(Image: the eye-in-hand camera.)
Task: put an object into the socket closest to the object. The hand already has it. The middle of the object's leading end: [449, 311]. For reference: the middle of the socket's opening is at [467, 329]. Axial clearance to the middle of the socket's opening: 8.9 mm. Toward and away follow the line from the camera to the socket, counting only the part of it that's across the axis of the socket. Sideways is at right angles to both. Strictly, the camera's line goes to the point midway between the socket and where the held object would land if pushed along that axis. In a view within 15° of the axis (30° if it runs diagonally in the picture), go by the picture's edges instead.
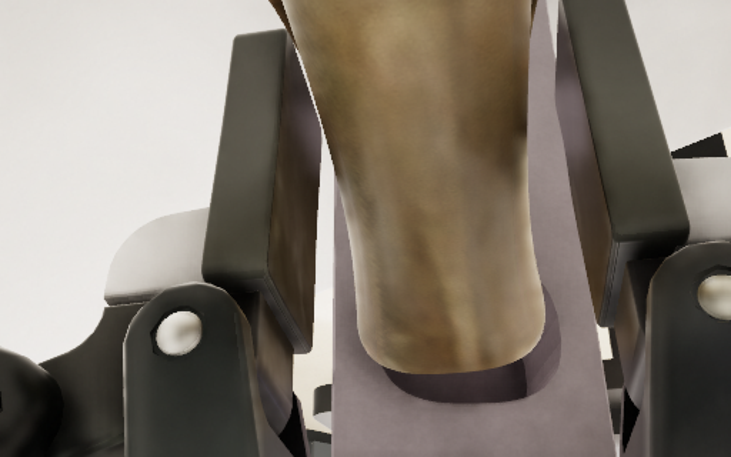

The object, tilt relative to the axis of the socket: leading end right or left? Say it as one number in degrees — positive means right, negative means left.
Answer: +12.5
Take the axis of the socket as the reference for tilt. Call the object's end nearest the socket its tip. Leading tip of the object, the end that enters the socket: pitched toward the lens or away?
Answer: Toward the lens
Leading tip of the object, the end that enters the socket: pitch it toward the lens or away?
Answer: Away
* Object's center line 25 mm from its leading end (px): [438, 230]
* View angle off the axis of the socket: 21.2°
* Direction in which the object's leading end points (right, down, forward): [0.15, 0.59, 0.79]
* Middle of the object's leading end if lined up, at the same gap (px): [474, 312]
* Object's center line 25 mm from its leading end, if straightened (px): [467, 253]
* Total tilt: 13.6°
